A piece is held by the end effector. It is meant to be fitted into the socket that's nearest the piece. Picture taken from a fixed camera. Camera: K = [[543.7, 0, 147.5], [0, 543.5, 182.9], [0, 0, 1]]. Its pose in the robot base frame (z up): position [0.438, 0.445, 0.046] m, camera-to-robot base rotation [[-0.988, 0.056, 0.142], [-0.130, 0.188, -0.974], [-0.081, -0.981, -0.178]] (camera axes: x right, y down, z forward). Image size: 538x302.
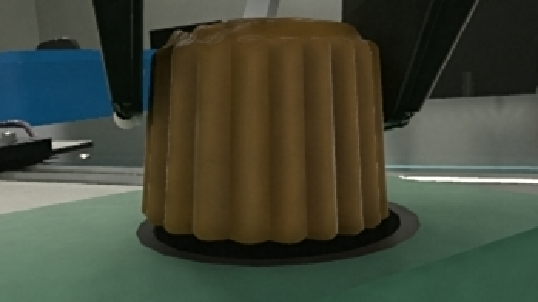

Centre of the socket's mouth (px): [272, 219]
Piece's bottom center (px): [261, 210]
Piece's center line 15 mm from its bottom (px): [262, 85]
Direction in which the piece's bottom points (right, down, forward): [0.03, 0.98, 0.18]
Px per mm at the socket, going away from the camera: 2.0
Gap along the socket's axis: 1.7 mm
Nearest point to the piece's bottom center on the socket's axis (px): [271, 206]
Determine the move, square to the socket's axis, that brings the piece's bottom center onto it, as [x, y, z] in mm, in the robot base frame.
[-1.3, -1.7, 0.0]
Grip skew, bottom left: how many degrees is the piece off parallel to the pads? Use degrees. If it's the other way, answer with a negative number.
0
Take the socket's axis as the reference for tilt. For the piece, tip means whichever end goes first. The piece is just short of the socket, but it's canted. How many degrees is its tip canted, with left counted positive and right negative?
+3°
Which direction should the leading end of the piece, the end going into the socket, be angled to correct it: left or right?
right
